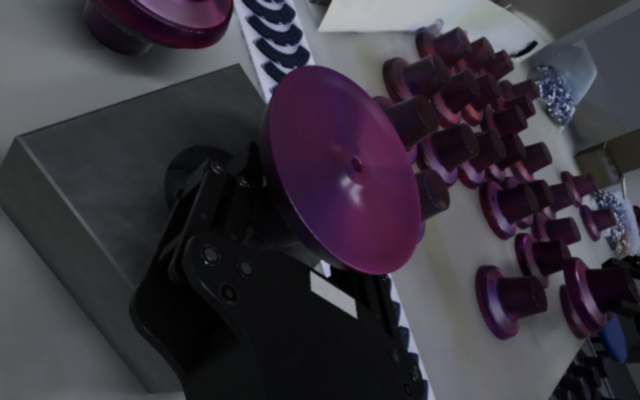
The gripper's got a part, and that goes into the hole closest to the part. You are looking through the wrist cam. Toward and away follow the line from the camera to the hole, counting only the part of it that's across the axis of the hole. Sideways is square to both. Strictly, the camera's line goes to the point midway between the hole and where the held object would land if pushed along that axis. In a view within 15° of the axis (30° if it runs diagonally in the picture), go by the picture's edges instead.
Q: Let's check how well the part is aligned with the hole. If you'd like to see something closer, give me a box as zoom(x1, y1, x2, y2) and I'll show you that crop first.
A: zoom(90, 60, 430, 400)
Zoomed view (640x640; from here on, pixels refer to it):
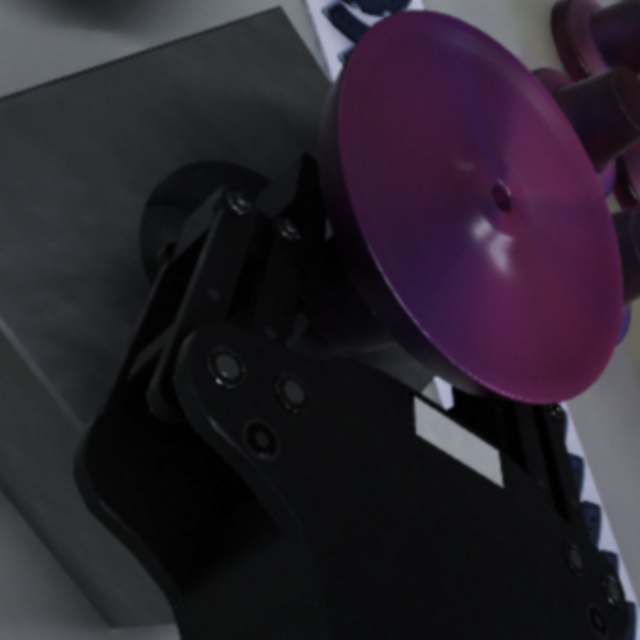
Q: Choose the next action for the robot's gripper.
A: Shift the part 17 mm toward the top of the picture and 11 mm nearer to the camera. Then guide it straight in.
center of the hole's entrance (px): [238, 254]
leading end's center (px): [350, 274]
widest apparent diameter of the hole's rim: 207 px
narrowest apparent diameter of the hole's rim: 166 px
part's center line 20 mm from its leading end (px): [409, 244]
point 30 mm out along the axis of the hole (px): [315, 204]
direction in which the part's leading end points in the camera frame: [-0.70, 0.33, 0.64]
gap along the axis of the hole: 16 mm
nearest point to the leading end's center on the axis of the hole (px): [277, 229]
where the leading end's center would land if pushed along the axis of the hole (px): [309, 296]
